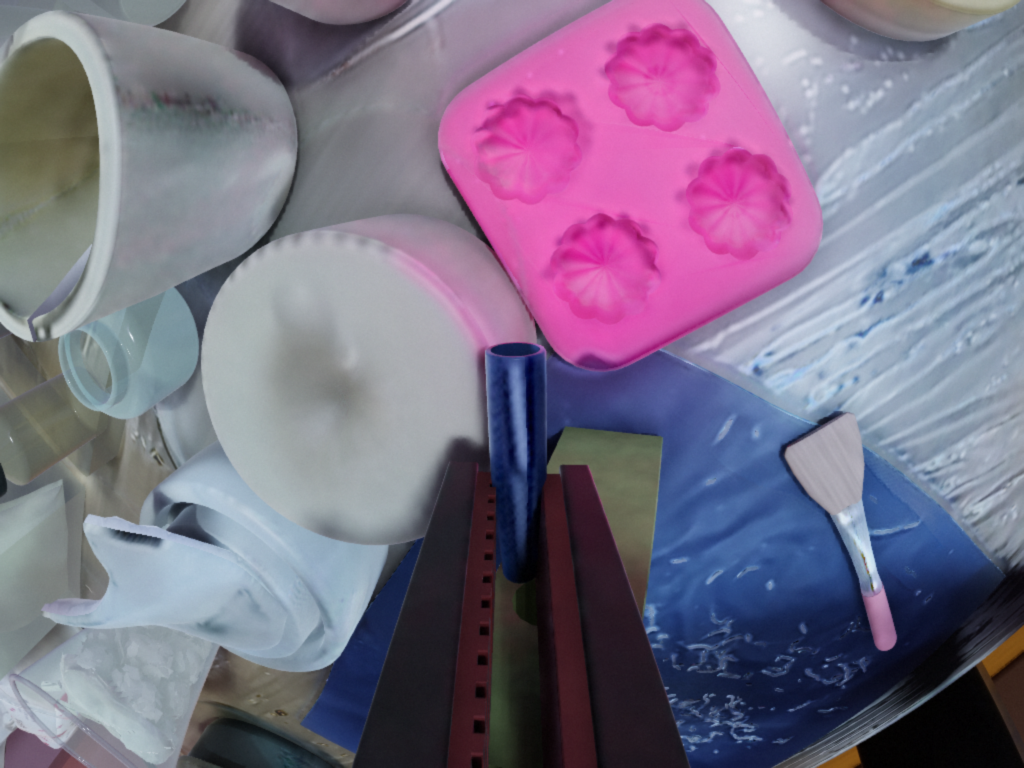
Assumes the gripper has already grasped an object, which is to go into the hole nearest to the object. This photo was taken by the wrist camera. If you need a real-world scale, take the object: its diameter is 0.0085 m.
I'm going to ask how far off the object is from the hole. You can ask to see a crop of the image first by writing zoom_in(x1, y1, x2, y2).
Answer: zoom_in(360, 430, 680, 750)
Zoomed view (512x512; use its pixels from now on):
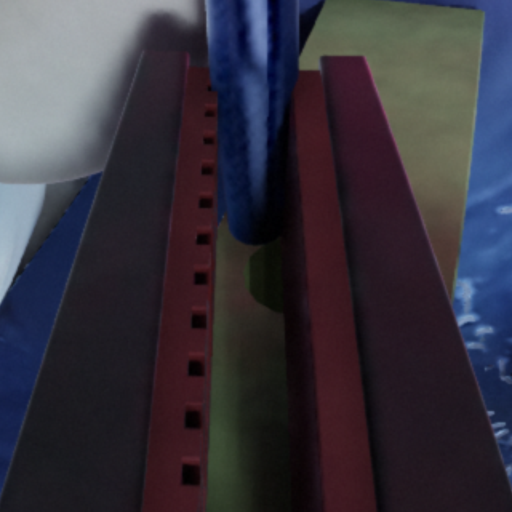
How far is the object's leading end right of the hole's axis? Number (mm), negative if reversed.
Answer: -4.9
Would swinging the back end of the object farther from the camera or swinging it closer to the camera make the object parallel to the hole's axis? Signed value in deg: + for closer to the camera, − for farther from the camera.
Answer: 3
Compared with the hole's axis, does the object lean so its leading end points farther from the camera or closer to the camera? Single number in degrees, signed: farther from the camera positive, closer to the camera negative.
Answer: -3
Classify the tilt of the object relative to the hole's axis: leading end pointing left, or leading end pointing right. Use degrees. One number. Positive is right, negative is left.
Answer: 1
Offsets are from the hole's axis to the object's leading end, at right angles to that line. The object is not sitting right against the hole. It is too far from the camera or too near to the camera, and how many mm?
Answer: Too near to the camera, by 2.3 mm.
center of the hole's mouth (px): [300, 274]
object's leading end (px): [257, 233]
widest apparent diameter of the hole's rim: 113 px
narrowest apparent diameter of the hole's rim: 79 px
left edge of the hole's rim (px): [243, 273]
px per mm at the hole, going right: 8.6
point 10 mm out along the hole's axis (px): [303, 211]
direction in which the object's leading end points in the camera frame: [0.03, 0.94, 0.33]
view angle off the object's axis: 50 degrees
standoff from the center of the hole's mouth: 8.7 mm
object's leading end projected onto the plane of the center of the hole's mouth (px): [258, 288]
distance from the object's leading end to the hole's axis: 5.4 mm
